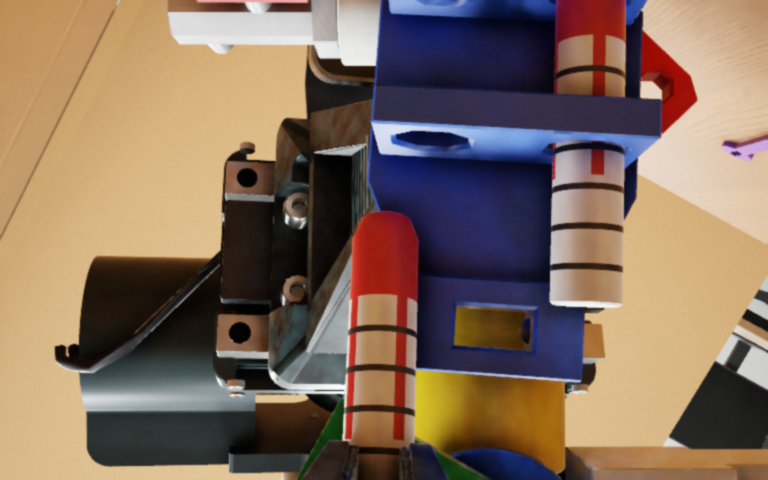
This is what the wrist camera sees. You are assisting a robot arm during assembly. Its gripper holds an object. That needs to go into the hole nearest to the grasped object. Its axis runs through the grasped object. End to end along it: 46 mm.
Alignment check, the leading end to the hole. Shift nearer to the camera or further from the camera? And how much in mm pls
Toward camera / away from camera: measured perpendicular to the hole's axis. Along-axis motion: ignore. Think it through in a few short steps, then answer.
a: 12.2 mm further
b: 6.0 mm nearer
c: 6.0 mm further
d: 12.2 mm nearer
Leading end at (386, 219), hole at (432, 141)
Gap along the axis ≈ 9.8 mm
Pushed straight in, it lands at (390, 149)
Its miss has a component of 10.2 px further from the camera
Scale that way ≈ 1.71 px/mm
Offset = 10.2 / 1.71 = 6.0 mm
Answer: b
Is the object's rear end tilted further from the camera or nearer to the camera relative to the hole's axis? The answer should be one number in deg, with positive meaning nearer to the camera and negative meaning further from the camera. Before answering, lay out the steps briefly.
If it were straight, the object would be seen about 82° from end-on
It's seen about 69° from end-on
Its rear end leans 82 - 69 = 13° nearer to the camera, so its leading end points further from the camera
Answer: 13
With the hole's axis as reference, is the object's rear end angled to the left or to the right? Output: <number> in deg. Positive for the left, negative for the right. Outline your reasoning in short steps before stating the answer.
Leading end at (386, 219)
30 mm back along its center line: (378, 442)
If it were straight, that would be at (373, 441)
The difference has a component of 6.2 px to the right
At about 7.73 px/mm, that's 6.2 / 7.73 = 0.8 mm
Its rear end leans asin(0.8 / 30) = 2° that way, so its leading end points to the left
Answer: -2
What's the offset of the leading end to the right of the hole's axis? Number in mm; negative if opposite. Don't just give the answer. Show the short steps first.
Leading end at (386, 219), hole at (432, 141)
Gap along the axis ≈ 9.8 mm
Pushed straight in, it lands at (390, 149)
Its miss has a component of 41.1 px to the left
Scale that way ≈ 7.39 px/mm
Offset = 41.1 / 7.39 = 5.6 mm
Answer: -5.6
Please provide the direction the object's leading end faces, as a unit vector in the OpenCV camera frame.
[0.03, -0.94, 0.34]
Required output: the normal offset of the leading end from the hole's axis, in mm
8.2 mm
